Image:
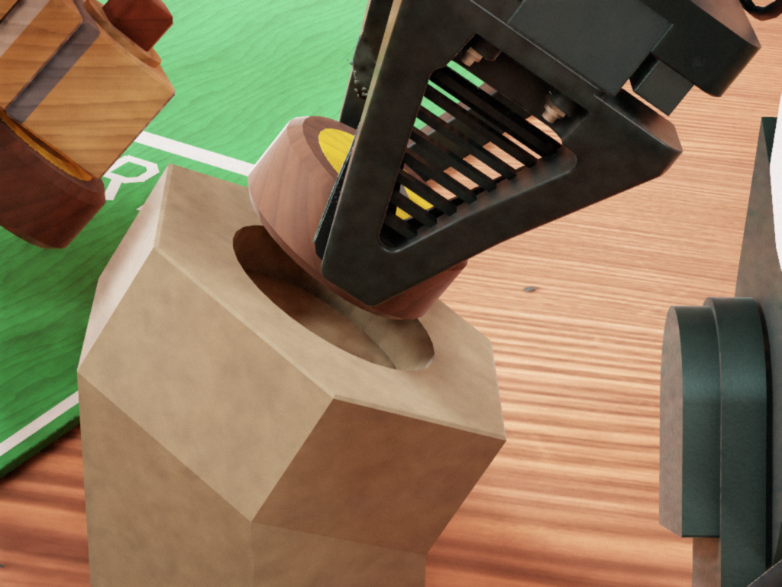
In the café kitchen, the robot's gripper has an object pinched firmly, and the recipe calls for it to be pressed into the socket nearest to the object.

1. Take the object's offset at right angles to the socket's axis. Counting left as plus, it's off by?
6.3 mm
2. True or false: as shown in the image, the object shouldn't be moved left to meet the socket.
True
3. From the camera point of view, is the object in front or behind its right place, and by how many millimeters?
Behind, 16.5 mm
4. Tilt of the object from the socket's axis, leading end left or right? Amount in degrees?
6° left
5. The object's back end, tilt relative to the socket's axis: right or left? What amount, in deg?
6° right
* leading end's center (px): (332, 249)
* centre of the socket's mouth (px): (334, 296)
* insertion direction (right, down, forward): [-0.52, 0.79, 0.33]
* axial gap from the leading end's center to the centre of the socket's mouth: 3.4 mm
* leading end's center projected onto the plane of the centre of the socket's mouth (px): (324, 260)
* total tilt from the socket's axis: 6°
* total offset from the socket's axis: 17.6 mm
